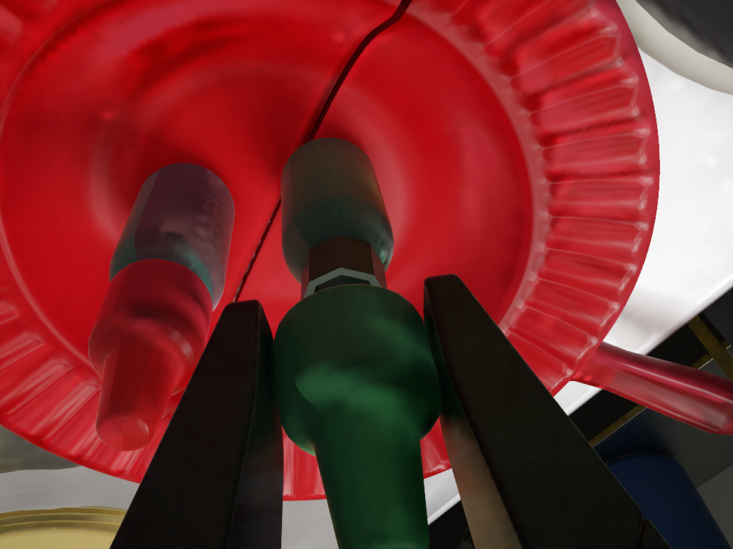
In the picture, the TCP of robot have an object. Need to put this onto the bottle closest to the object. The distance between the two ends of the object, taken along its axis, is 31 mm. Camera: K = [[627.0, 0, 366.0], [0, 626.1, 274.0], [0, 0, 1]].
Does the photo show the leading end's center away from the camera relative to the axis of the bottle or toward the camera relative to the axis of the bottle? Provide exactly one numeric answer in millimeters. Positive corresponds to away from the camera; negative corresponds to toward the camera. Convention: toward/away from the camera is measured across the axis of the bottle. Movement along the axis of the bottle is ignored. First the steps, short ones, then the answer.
Leading end at (349, 335), bottle at (344, 304)
Gap along the axis ≈ 24.9 mm
Pushed straight on, it lands at (342, 239)
Its miss has a component of 64.2 px toward the camera
Scale that way ≈ 4.74 px/mm
Offset = 64.2 / 4.74 = 13.5 mm
Answer: -13.5
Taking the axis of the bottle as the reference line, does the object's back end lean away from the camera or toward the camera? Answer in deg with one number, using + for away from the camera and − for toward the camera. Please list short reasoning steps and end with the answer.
If it were straight, the object would be seen about 40° from end-on
It's seen about 46° from end-on
Its back end leans 46 - 40 = 6° away from the camera, so its leading end points toward the camera
Answer: +6
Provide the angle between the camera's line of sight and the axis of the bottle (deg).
37°
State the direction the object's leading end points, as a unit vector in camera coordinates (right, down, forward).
[-0.09, -0.65, 0.75]
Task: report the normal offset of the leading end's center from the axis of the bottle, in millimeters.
13.6 mm
